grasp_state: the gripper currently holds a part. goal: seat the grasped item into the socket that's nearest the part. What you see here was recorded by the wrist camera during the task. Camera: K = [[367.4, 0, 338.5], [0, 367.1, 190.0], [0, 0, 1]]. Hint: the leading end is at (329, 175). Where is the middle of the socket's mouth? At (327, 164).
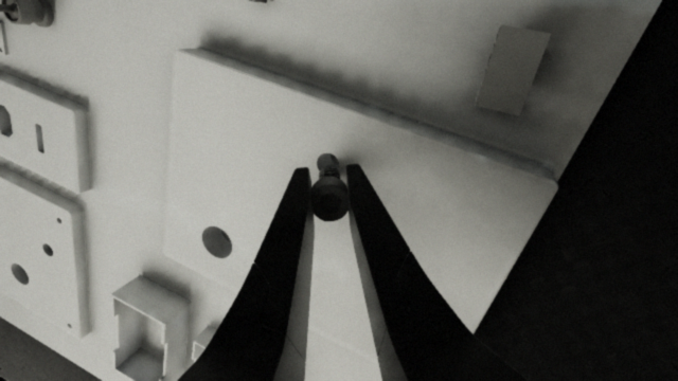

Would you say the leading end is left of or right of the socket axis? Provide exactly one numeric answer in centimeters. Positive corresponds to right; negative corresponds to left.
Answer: +0.2

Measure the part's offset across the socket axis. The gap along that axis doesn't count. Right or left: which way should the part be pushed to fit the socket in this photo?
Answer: It should be pushed to the left.

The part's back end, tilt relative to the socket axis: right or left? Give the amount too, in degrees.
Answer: Right, 22 degrees

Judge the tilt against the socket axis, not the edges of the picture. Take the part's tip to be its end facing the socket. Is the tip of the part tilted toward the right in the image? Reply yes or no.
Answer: no

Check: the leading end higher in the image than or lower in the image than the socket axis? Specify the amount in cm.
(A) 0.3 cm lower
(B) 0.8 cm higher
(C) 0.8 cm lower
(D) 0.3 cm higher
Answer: A

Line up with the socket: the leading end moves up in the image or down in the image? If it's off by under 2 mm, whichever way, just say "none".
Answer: Up
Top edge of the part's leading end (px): (329, 164)
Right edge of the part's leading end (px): (340, 175)
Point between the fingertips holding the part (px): (324, 175)
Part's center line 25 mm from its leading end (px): (329, 199)
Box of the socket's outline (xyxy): [317, 153, 338, 176]
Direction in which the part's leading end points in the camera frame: [-0.03, -0.34, 0.94]
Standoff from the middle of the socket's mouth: 0.3 cm
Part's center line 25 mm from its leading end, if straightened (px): (299, 199)
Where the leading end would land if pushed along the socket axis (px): (332, 172)
